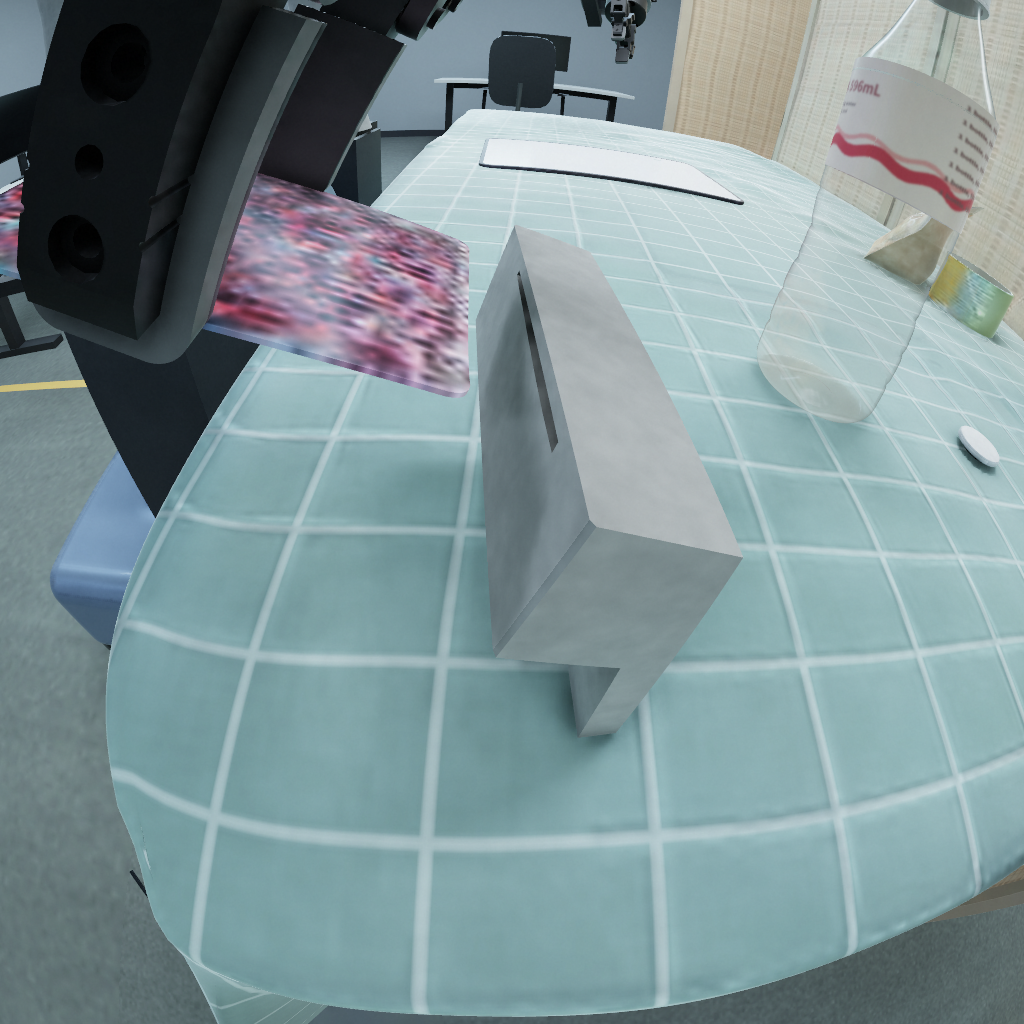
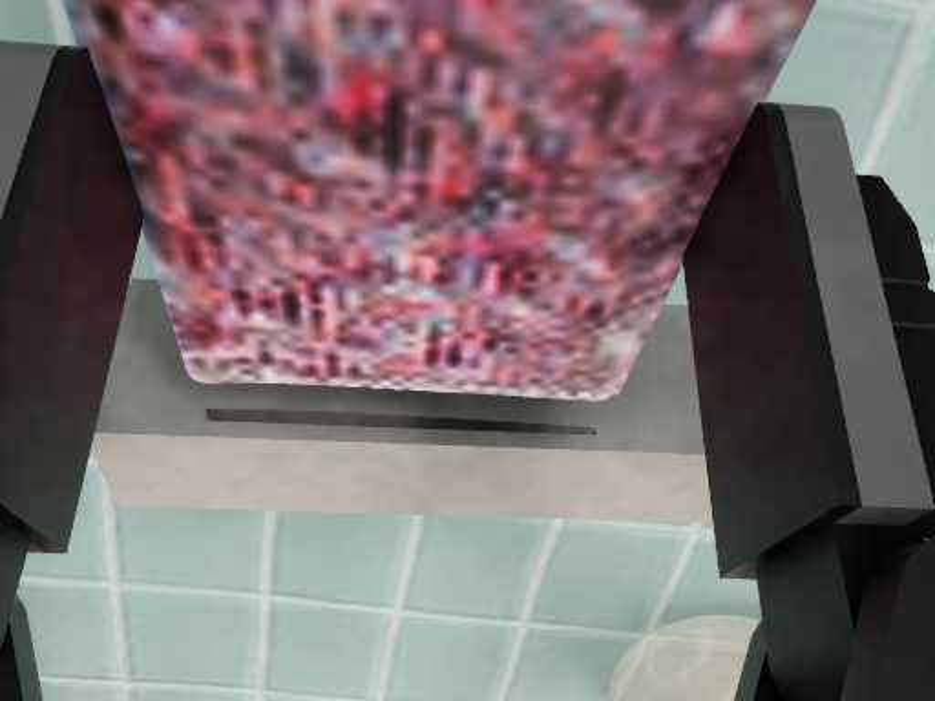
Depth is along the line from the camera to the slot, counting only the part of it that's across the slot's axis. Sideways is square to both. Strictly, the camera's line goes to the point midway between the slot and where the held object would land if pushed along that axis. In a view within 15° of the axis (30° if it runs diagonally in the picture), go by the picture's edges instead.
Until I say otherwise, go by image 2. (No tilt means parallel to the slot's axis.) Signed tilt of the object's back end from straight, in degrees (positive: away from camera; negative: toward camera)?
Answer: -5°

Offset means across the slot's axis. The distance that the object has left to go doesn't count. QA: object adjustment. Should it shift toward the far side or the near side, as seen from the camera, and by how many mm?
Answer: Far side, 3 mm

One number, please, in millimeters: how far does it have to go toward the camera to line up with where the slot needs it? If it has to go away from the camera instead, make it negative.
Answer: -3 mm
